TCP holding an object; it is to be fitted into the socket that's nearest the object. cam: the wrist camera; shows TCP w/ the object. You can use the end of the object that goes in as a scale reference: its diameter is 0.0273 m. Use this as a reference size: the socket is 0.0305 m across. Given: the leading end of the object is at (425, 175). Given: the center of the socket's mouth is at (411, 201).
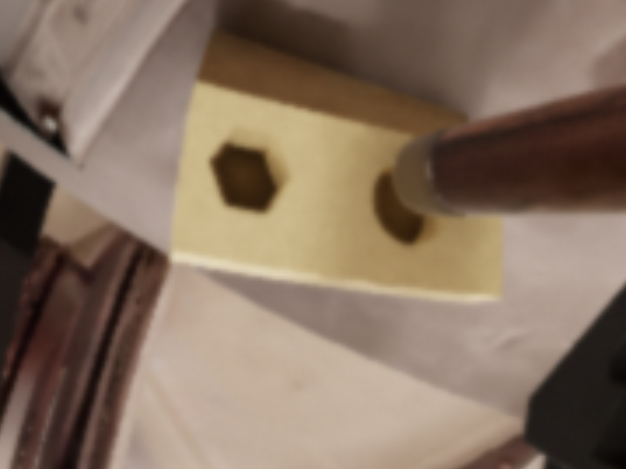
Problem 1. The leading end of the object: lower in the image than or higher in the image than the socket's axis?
higher
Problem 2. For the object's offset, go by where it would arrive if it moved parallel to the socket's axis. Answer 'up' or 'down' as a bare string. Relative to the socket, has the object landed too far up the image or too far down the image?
up
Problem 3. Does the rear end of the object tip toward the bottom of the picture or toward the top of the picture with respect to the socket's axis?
down
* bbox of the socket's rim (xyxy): [372, 159, 449, 245]
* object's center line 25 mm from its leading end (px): (455, 172)
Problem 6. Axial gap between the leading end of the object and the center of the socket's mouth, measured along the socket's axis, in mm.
Hard to tell from this far: roughly 0 to 26 mm. A closer look would help.
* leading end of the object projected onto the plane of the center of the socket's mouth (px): (408, 184)
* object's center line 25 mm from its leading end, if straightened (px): (453, 162)
